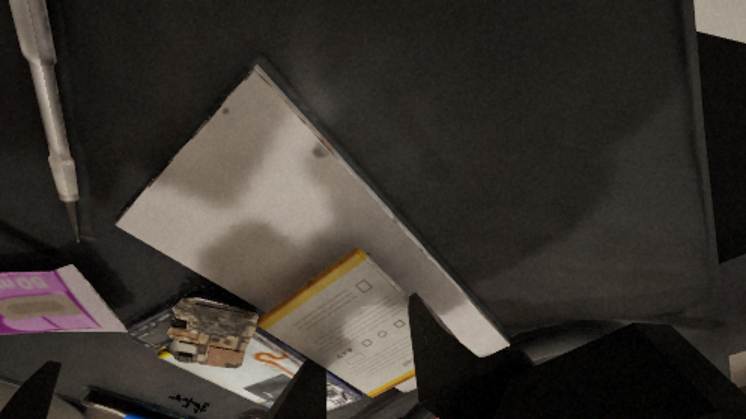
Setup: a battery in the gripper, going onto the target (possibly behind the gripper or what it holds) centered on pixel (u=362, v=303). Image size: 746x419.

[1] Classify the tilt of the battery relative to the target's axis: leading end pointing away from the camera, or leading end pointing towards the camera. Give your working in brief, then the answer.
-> Leading end at x=365, y=333
10 mm back along its center line: x=367, y=348
If it were straight, that would be at x=366, y=350
The difference has a component of 1.4 px towards the camera
At about 1.08 px/mm, that's 1.4 / 1.08 = 1.3 mm
Its tail end leans asin(1.3 / 10) = 7° that way, so its leading end points away from the camera
So: away

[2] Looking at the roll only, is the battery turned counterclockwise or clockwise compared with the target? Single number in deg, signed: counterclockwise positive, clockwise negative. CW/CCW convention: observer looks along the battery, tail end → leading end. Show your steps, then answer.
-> Across its leading end, its midline runs from x=321, y=360 to x=417, y=302
Matched to the target, that would run from x=320, y=360 to x=417, y=302
So it's rolled about 0°
So: 0

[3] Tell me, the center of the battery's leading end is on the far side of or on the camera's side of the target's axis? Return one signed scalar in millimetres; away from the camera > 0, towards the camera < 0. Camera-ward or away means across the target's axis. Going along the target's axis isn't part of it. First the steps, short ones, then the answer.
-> Leading end at x=365, y=333, target at x=362, y=303
Gap along the axis ≈ 20.2 mm
Pushed straight on, it lands at x=364, y=303
Its miss has a component of 0.5 px towards the camera
Scale that way ≈ 1.13 px/mm
Offset = 0.5 / 1.13 = 0.4 mm
So: -0.4
